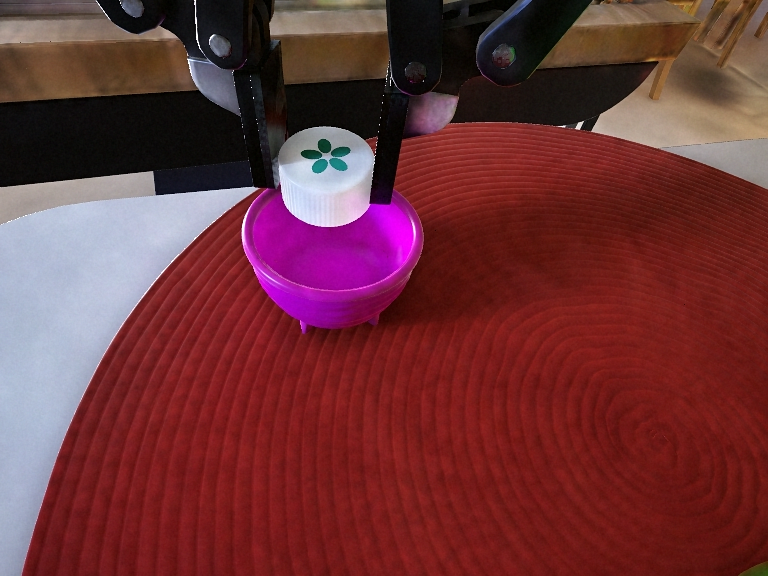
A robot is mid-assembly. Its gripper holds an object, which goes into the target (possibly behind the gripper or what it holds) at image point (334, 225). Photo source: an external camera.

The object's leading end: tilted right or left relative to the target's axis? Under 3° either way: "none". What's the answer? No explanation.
none
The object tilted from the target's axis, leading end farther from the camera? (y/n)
yes
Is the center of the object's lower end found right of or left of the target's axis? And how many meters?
left, 0.0023 m
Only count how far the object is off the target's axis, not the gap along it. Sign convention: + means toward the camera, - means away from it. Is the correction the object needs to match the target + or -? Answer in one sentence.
The correction is +.
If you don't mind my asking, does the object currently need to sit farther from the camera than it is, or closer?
closer
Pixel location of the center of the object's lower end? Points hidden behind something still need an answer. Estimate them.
[327, 194]
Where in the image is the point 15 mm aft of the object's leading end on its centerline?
[327, 159]
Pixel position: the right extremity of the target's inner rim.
[415, 226]
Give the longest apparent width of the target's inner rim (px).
164 px
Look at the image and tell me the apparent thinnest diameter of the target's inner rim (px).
115 px
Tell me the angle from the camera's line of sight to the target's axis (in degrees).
46°
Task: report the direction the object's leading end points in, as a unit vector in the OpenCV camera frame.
[-0.09, 0.53, 0.84]
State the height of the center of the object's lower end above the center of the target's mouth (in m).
0.0049 m
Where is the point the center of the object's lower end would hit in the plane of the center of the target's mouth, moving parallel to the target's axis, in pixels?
[327, 205]
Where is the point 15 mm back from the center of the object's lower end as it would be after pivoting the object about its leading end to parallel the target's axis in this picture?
[327, 155]
